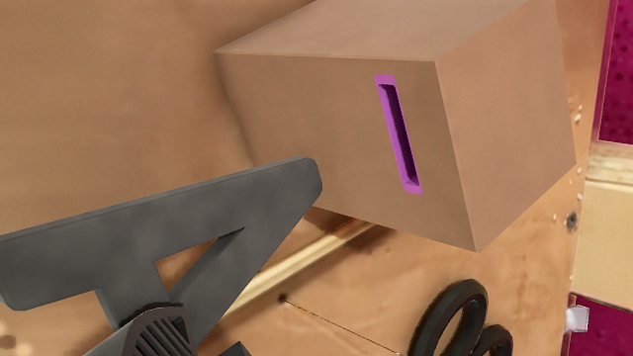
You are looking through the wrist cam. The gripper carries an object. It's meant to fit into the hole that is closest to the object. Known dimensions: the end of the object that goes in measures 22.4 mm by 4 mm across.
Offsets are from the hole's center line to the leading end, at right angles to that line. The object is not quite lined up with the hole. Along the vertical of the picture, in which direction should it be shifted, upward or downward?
Downward
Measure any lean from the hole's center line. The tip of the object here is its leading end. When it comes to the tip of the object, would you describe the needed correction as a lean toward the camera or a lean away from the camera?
Toward
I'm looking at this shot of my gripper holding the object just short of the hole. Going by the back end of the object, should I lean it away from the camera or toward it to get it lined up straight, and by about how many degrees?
Away from the camera, 5.3°
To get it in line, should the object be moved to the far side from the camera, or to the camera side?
To the camera side, 1.0 mm.
